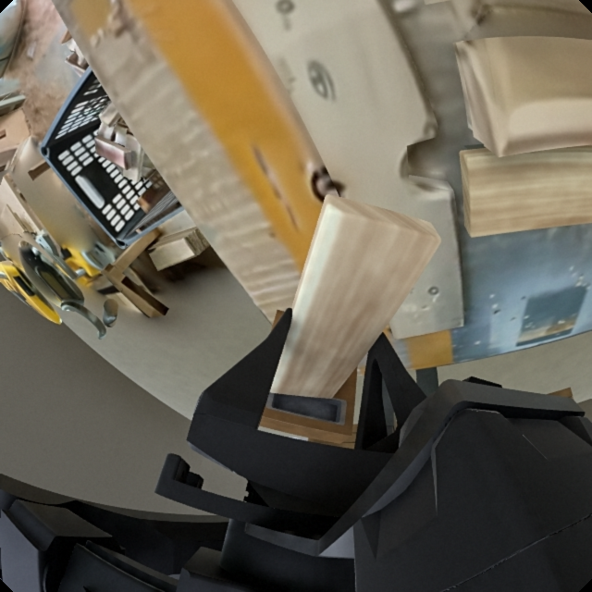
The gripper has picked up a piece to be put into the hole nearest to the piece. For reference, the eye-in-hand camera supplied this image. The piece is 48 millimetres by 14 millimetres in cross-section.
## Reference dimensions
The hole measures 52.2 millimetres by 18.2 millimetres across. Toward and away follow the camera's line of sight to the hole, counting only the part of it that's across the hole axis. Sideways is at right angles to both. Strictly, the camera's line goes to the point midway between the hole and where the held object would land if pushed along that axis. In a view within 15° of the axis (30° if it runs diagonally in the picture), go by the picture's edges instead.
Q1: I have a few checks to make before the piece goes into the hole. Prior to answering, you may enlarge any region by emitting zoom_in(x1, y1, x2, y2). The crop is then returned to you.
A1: zoom_in(170, 190, 470, 490)
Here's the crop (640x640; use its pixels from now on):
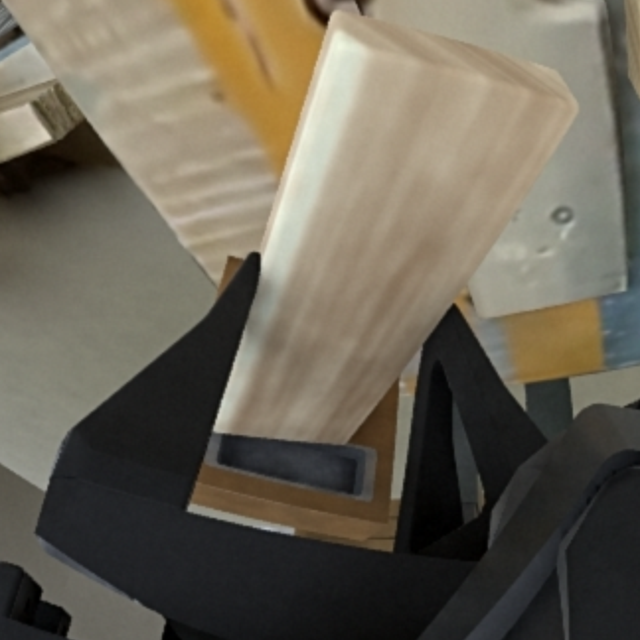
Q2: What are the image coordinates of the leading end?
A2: (279, 422)
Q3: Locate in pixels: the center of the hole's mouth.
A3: (294, 457)
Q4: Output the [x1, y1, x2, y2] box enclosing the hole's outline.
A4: [215, 416, 367, 496]
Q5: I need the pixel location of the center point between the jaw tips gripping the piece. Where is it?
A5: (349, 292)
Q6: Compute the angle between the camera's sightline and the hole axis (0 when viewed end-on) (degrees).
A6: 24.4°
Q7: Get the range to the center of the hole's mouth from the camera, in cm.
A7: 21.4 cm
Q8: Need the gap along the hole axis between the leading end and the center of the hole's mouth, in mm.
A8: 1.3 mm
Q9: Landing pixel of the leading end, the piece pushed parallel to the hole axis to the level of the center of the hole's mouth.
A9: (278, 424)
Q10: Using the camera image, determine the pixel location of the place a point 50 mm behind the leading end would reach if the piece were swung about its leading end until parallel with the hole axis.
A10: (319, 355)
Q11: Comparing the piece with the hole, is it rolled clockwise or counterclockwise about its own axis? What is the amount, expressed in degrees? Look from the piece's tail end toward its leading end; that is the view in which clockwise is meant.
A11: Counterclockwise, 8.7°
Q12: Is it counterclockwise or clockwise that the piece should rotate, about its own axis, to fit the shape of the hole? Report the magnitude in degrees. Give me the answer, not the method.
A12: Clockwise, 8.7°
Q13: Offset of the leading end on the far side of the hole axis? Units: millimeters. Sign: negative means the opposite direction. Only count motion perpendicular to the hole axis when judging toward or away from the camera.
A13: 7.9
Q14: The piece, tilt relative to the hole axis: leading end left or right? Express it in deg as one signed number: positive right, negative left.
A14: 1.1
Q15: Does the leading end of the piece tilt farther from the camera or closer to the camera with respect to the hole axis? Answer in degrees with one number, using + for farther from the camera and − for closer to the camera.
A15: -1.5
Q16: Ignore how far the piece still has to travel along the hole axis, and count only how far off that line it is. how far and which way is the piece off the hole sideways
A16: 11.0 mm left
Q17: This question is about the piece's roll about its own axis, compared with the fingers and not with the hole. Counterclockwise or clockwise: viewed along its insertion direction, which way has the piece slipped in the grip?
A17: It has slipped counterclockwise in the grip.
